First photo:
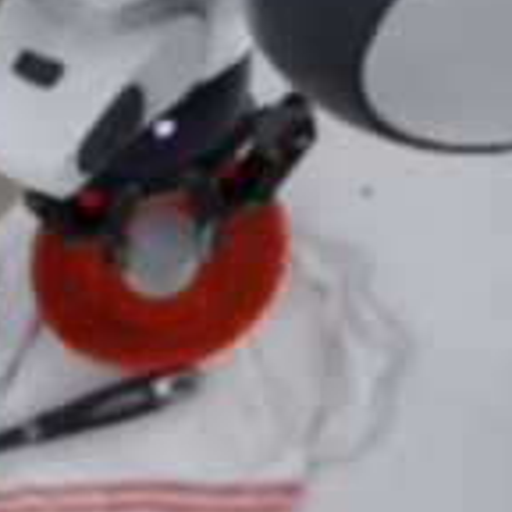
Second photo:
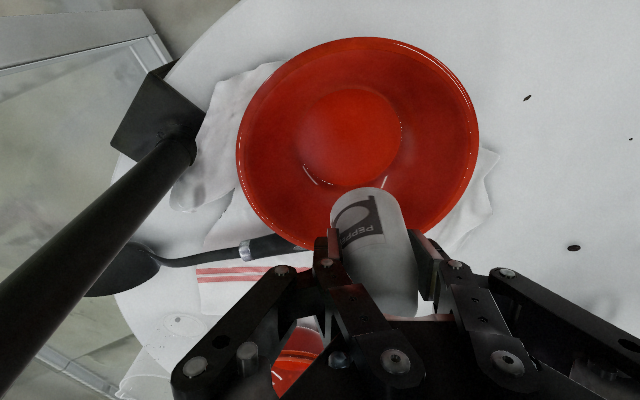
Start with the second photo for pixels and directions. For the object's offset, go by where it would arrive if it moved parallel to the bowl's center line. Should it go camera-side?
Yes.

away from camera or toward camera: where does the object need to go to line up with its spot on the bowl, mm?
toward camera, 16 mm

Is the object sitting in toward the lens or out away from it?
out
